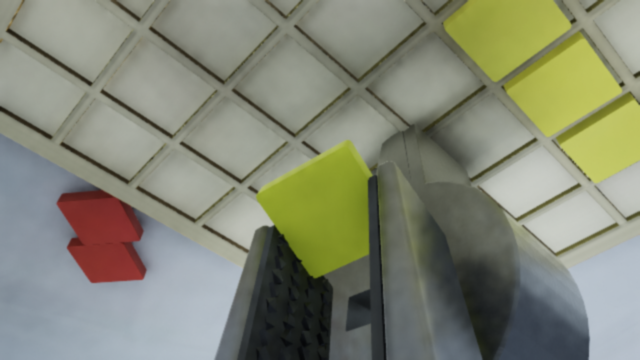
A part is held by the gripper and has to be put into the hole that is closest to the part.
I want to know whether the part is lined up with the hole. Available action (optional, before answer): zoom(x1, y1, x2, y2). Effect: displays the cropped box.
zoom(240, 20, 580, 360)
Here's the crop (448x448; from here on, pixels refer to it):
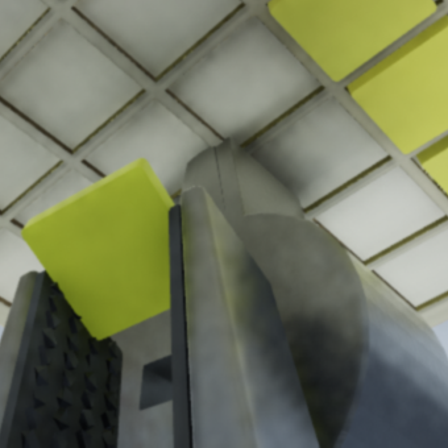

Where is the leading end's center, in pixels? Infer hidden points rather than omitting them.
[156, 308]

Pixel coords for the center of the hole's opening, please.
[197, 367]

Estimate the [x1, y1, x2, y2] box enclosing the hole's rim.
[138, 319, 262, 411]

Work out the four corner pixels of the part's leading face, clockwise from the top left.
[101, 328], [218, 273], [217, 287], [95, 343]

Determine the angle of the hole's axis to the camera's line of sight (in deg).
50

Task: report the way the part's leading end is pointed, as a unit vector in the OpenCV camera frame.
[0.53, 0.81, 0.24]

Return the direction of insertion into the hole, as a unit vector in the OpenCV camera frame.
[0.72, 0.53, 0.45]

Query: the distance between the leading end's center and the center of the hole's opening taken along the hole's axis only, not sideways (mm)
17.2

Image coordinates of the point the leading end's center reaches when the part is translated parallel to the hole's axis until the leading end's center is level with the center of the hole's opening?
[218, 350]

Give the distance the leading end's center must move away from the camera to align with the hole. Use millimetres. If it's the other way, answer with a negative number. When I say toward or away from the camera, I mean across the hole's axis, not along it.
2.6

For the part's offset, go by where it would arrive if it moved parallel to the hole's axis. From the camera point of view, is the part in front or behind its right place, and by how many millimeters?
In front, 2.6 mm

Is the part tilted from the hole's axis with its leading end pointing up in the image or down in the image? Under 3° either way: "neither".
Down

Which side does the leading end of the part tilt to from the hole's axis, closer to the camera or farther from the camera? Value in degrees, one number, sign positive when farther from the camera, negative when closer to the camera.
-10

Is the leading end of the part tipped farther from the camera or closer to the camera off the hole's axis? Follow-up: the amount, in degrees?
10° closer

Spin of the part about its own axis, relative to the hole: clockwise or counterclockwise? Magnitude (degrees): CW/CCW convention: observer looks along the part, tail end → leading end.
14° counterclockwise
